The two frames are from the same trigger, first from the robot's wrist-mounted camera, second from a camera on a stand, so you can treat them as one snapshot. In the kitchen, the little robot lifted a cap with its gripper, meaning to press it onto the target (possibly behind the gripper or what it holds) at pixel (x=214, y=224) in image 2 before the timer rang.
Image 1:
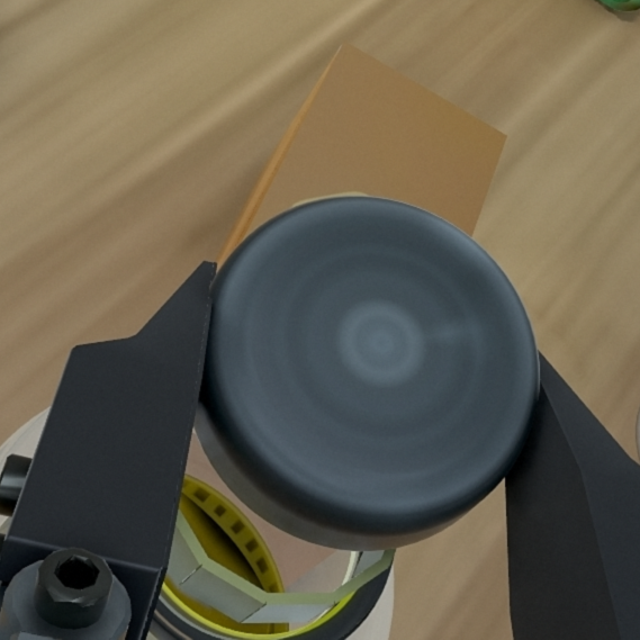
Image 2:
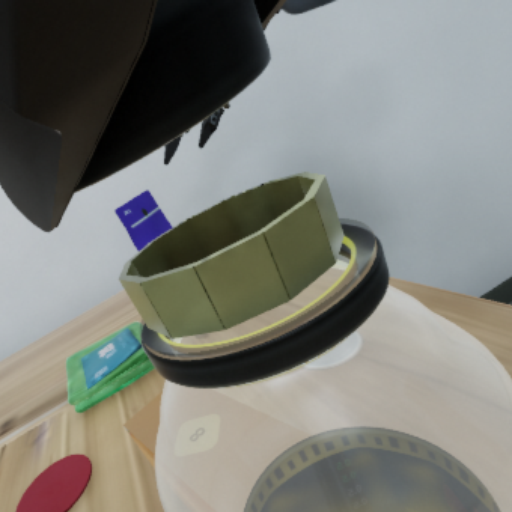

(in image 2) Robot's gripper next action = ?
Tilt the cap's rear end 11 deg away from the viewer, pivoting on its leading end. Shift the cap 3 mm to the right and 5 mm toward the viewer. Then guide it straight on.
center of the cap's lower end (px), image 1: x=353, y=380
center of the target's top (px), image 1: x=290, y=469
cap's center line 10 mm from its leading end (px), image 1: x=373, y=352
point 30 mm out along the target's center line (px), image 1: x=386, y=379
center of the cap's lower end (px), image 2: x=145, y=129
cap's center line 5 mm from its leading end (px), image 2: x=128, y=96
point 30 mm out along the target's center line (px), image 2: x=118, y=14
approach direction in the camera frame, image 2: [0.45, 0.80, 0.39]
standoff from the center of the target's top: 17 mm
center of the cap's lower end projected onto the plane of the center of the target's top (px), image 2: x=193, y=228
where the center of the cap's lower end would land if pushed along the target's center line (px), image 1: x=302, y=430
